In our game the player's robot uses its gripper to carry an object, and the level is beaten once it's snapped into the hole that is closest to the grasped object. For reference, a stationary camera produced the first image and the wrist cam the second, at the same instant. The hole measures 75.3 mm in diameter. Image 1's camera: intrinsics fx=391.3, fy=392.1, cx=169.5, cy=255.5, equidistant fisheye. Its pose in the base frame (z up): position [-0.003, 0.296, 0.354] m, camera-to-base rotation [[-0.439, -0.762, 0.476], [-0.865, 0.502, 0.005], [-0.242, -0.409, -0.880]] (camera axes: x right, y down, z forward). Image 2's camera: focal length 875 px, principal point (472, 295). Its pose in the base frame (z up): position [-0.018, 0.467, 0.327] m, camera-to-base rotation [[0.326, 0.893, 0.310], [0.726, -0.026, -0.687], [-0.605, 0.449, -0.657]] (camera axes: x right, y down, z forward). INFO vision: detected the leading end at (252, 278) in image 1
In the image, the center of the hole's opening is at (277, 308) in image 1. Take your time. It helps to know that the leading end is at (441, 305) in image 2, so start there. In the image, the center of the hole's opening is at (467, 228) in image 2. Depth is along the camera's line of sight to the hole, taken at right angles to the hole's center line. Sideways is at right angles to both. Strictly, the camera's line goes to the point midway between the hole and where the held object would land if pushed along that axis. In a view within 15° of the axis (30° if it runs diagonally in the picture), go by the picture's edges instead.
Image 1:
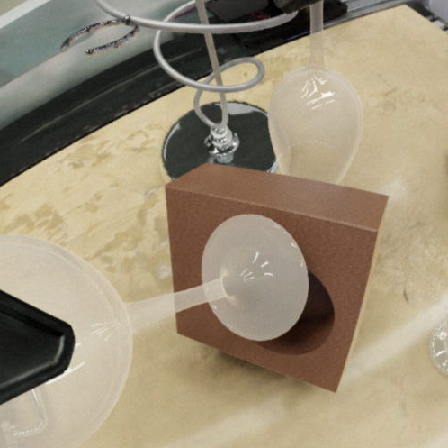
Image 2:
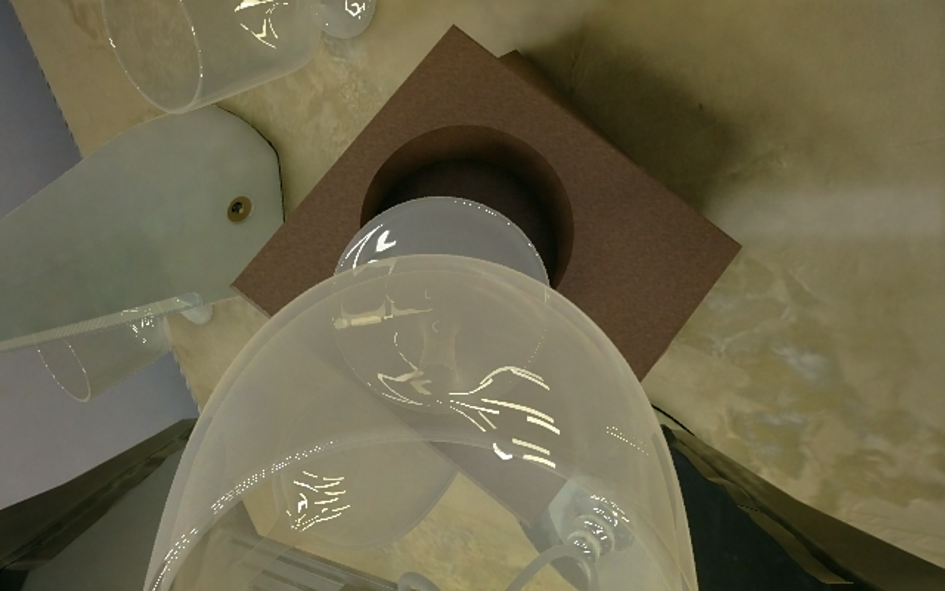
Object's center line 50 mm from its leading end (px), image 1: (192, 296)
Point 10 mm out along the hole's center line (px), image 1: (270, 317)
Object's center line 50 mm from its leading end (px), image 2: (438, 346)
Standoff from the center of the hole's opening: 16.3 mm
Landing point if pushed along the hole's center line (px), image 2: (440, 312)
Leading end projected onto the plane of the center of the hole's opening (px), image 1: (263, 264)
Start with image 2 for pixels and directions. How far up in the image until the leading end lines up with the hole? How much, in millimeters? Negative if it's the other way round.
29.9
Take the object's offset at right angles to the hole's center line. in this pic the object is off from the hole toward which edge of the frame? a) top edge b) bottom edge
b
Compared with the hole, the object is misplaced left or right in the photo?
Left
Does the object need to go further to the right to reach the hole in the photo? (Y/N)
Y
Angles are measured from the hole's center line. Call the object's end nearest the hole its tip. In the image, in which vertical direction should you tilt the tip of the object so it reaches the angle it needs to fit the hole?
Down
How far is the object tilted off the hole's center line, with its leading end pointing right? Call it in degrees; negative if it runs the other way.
1
